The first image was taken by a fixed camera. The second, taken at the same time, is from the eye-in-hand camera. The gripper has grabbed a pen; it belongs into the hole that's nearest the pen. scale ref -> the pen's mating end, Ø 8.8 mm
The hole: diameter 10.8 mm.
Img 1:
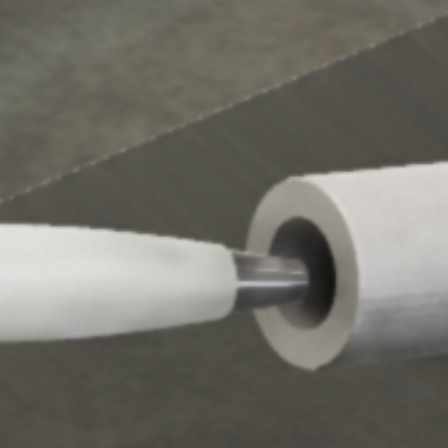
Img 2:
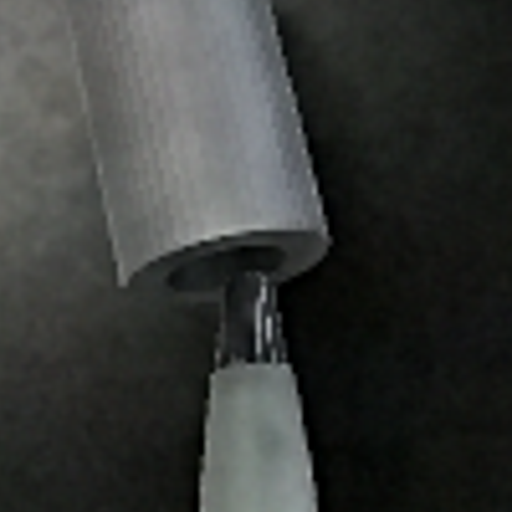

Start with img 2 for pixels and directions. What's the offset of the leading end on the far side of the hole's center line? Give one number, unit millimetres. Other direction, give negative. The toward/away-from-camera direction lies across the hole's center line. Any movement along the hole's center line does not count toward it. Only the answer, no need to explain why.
-0.2

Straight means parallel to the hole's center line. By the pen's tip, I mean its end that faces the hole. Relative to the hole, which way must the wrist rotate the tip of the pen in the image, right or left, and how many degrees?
Left, 10 degrees

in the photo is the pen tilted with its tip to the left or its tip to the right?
right
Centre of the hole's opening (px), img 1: (301, 273)
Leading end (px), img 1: (300, 281)
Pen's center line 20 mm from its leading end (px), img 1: (108, 282)
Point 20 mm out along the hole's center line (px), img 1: (127, 292)
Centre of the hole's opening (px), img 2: (227, 268)
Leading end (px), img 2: (247, 277)
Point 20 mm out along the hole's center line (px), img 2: (279, 494)
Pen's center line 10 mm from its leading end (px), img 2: (253, 391)
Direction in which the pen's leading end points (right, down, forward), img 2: [-0.06, -0.95, 0.30]
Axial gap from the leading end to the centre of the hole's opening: 1.3 mm
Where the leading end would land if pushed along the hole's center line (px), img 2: (244, 264)
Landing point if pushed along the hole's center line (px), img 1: (311, 280)
